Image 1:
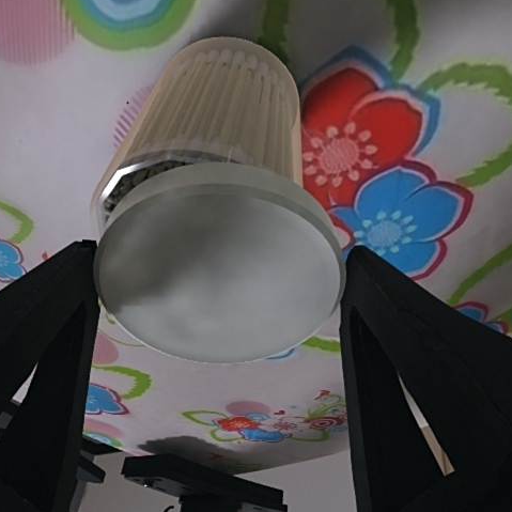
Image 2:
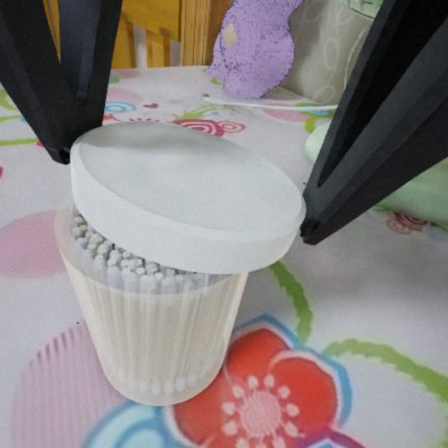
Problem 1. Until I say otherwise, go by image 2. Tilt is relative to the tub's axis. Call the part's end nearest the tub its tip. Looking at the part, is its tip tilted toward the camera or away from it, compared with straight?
toward
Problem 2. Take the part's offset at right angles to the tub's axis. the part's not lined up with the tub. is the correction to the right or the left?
to the left
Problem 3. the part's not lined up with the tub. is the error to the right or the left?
to the right
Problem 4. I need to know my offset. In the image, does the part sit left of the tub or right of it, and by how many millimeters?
Right of it, 7.1 mm
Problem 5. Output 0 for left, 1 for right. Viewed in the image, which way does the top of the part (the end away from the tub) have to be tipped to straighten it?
0
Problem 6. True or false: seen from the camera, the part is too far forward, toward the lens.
True
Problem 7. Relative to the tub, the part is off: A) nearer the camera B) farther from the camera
A
